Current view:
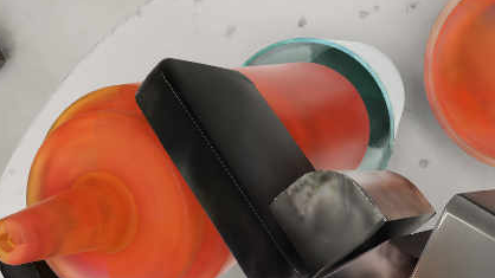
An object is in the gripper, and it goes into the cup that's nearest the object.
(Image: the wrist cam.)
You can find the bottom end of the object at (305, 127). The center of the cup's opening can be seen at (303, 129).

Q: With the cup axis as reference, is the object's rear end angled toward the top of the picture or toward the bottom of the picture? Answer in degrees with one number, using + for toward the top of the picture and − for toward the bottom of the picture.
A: -0.8
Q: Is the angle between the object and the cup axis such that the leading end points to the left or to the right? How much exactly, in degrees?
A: 0.1° right
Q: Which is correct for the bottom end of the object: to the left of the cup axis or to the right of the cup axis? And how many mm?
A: 1.4 mm right
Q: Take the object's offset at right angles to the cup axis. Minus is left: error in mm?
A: 1.4 mm
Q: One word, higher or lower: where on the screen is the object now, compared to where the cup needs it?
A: higher
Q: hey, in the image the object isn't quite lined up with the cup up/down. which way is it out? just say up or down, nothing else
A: up
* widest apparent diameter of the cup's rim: 172 px
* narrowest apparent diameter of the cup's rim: 166 px
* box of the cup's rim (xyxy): [222, 42, 389, 212]
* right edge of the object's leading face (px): (371, 130)
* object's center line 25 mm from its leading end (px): (277, 146)
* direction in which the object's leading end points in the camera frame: [0.29, -0.19, 0.94]
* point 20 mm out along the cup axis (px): (282, 143)
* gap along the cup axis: 3.2 mm
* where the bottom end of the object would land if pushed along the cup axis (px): (308, 125)
